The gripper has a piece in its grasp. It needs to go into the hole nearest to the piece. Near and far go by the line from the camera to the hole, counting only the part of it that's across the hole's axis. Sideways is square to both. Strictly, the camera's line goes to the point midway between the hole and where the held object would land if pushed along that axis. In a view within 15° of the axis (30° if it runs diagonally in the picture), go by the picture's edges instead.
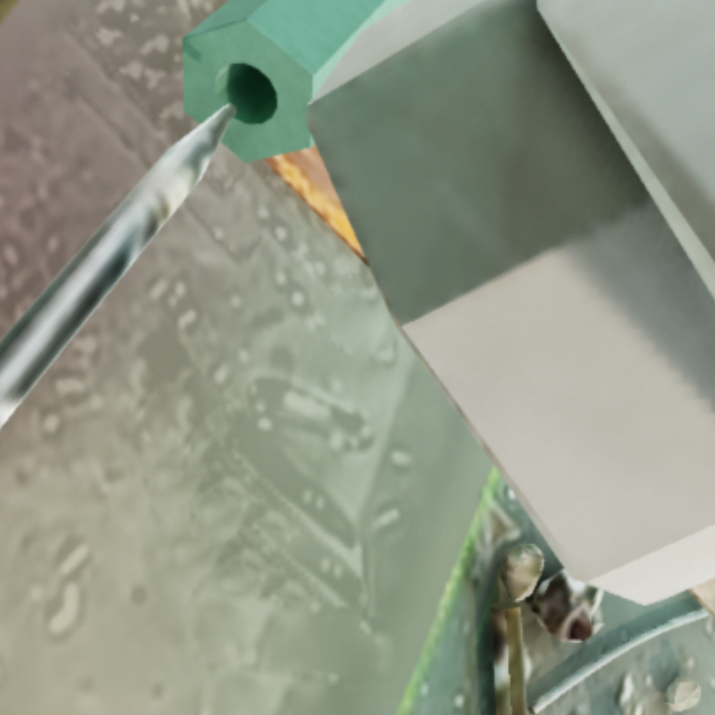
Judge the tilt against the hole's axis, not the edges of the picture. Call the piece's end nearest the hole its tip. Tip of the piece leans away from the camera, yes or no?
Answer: Yes
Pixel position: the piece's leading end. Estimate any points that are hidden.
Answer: (230, 108)
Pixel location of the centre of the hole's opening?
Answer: (245, 93)
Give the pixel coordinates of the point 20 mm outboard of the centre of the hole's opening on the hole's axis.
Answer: (168, 169)
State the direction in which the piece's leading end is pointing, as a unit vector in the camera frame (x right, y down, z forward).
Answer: [0.33, -0.45, 0.83]
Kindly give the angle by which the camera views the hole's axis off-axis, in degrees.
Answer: 41
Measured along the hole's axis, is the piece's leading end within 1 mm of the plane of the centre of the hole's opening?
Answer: no
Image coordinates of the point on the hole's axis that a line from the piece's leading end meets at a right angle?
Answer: (231, 107)
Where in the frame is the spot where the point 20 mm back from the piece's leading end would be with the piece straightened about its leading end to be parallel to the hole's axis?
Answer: (150, 187)
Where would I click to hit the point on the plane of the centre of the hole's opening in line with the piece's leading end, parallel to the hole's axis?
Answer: (245, 95)
